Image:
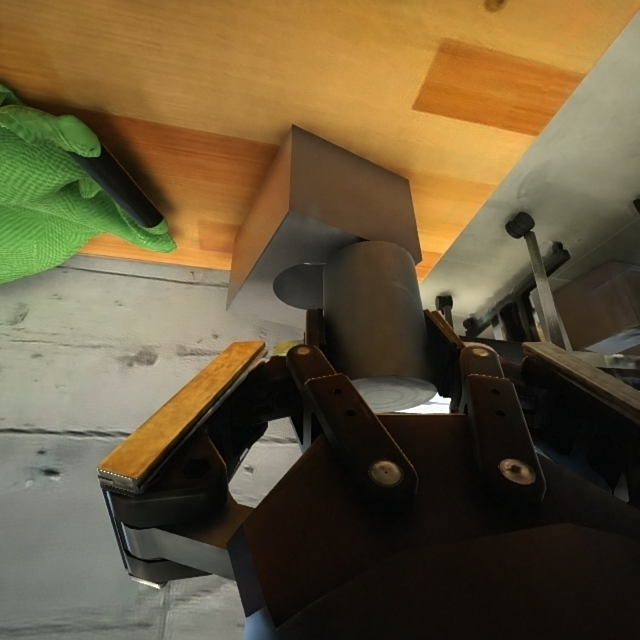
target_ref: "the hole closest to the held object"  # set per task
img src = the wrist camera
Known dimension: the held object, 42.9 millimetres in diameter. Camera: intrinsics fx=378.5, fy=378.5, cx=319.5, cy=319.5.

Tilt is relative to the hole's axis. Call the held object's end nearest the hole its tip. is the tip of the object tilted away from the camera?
yes
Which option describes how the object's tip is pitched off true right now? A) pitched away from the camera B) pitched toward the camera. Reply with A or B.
A
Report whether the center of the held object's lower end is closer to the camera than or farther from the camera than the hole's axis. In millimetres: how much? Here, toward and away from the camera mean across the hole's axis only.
closer, 18 mm
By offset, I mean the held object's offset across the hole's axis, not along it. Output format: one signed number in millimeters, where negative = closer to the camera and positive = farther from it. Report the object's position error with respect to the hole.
-18
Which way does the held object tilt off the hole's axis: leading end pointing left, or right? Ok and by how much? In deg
left, 0.4 degrees
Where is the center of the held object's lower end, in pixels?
(368, 271)
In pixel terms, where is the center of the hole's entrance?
(316, 288)
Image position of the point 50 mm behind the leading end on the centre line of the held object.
(378, 370)
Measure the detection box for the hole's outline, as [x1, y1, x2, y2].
[273, 262, 359, 310]
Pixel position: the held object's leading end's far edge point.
(366, 297)
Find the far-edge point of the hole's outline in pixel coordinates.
(319, 310)
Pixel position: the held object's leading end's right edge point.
(414, 269)
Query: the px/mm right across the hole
1.9
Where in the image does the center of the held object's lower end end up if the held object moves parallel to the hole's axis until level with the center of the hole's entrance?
(367, 265)
